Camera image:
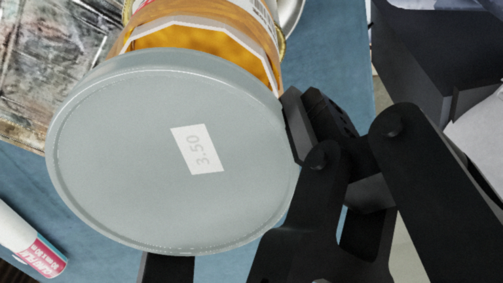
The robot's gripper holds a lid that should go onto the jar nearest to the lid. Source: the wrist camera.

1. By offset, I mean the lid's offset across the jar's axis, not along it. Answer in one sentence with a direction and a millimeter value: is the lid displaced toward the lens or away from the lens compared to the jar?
It is displaced 3.2 mm toward the lens.

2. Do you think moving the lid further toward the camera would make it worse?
Yes

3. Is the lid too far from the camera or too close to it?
Too close to the camera, by 3.2 mm.

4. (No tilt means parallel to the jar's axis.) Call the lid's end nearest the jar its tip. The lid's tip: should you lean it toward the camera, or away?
toward

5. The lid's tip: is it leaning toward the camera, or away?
away
